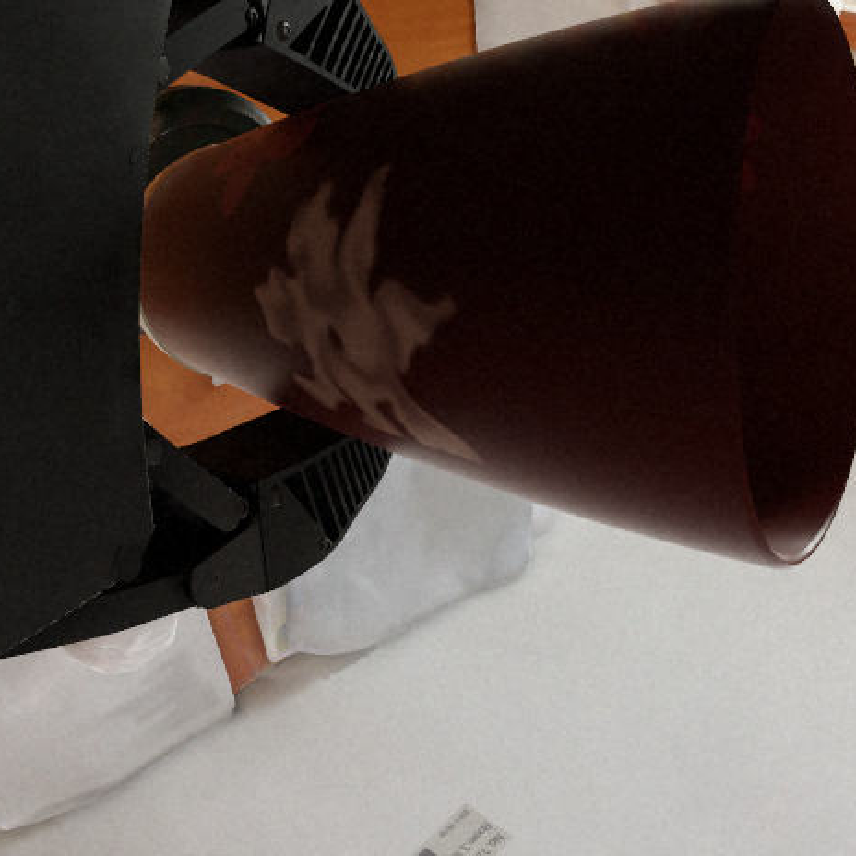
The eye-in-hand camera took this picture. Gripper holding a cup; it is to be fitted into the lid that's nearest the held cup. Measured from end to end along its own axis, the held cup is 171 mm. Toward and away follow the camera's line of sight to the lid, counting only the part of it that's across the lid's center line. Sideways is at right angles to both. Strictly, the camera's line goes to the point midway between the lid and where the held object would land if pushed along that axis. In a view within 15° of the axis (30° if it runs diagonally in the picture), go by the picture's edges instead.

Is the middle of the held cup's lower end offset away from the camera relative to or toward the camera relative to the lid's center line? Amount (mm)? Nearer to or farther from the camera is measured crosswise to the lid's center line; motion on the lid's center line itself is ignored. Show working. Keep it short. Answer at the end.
Leading end at (219, 260), lid at (201, 223)
Gap along the axis ≈ 38.9 mm
Pushed straight in, it lands at (172, 224)
Its miss has a component of 23.5 px toward the camera
Scale that way ≈ 2.48 px/mm
Offset = 23.5 / 2.48 = 9.5 mm
Answer: toward, 9.5 mm
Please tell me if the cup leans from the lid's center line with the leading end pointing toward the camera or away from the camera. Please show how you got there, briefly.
Leading end at (219, 260)
50 mm back along its center line: (312, 262)
If it were straight, that would be at (307, 322)
The difference has a component of 21.8 px toward the camera
At about 3.13 px/mm, that's 21.8 / 3.13 = 7.0 mm
Its back end leans asin(7.0 / 50) = 8° that way, so its leading end points away from the camera
Answer: away
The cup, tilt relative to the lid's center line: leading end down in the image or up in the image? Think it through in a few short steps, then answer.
Leading end at (219, 260)
50 mm back along its center line: (312, 262)
If it were straight, that would be at (307, 322)
The difference has a component of 52.5 px up in the image
At about 4.11 px/mm, that's 52.5 / 4.11 = 12.8 mm
Its back end leans asin(12.8 / 50) = 15° that way, so its leading end points down in the image
Answer: down
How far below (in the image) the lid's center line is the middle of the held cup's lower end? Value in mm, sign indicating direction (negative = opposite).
6.1
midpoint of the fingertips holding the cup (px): (377, 264)
